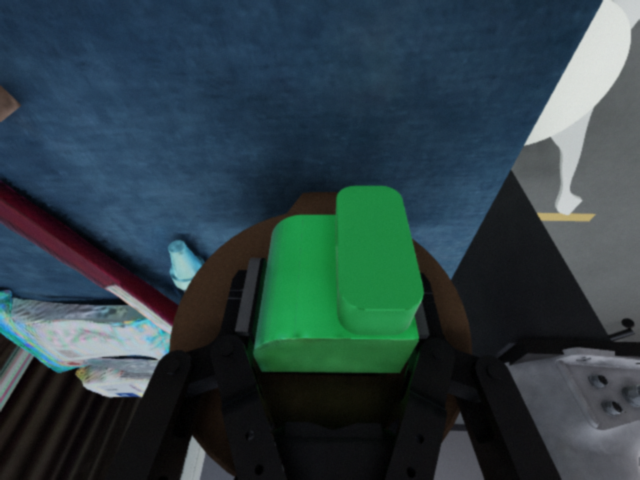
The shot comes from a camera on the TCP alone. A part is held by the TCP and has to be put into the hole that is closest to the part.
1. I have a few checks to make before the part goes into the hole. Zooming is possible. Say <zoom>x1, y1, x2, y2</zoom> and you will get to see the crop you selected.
<zoom>190, 210, 460, 480</zoom>
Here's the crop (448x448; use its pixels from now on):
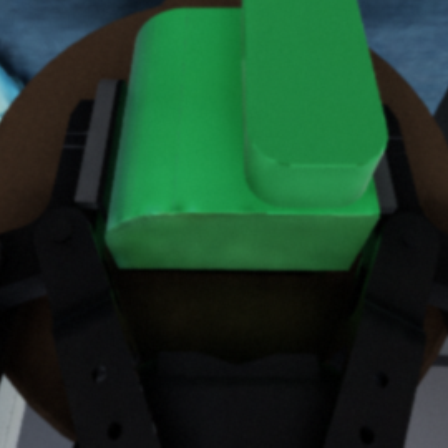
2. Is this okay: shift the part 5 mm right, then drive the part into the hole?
Not yet. That move goes the wrong way. Move the part 5 mm left. Then guide it straight in.
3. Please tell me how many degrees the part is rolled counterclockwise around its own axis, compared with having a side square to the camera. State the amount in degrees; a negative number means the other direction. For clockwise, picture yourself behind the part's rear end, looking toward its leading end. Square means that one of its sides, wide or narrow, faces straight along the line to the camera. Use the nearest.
1
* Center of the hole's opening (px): (214, 167)
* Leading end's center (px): (232, 165)
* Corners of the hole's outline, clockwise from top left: (128, 84), (307, 86), (327, 276), (96, 270)
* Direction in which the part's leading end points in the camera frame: [0.02, 0.65, 0.76]
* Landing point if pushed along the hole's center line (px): (232, 168)
